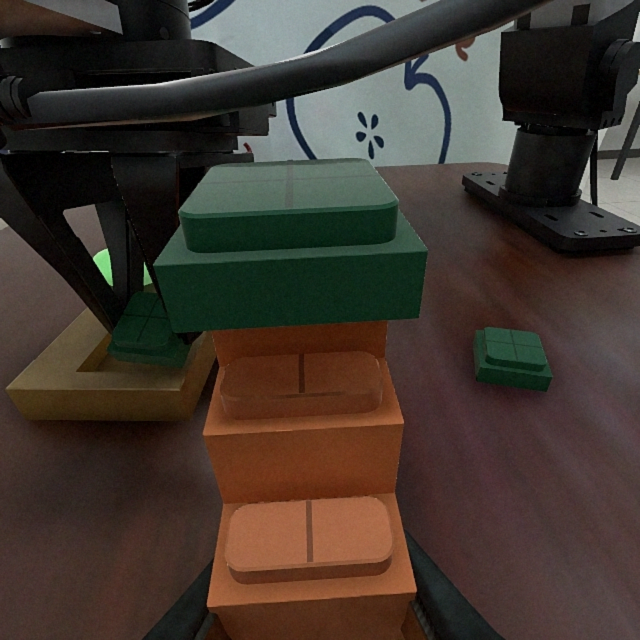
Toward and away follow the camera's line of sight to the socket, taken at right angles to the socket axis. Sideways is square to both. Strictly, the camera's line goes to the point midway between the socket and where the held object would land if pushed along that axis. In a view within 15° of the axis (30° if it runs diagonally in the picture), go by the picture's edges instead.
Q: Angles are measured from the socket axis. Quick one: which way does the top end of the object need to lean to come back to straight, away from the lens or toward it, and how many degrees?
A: Away from the lens, 18°

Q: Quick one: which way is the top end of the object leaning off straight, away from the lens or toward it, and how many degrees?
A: Toward the lens, 18°

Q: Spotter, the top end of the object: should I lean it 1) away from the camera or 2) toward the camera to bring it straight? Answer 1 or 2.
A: 1

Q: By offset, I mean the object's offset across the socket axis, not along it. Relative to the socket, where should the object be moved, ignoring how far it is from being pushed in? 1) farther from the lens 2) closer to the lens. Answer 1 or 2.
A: 1

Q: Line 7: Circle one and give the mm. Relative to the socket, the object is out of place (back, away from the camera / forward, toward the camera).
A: Forward, toward the camera, 13.9 mm

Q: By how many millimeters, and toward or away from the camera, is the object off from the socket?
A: 13.9 mm toward the camera.

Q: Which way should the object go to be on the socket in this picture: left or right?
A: left

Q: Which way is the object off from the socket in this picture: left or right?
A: right

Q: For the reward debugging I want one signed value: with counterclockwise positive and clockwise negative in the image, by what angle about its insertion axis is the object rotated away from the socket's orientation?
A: -8°

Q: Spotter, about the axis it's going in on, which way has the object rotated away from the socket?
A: Clockwise

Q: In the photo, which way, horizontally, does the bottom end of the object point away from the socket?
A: Right

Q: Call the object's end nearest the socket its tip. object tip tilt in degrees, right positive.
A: 14
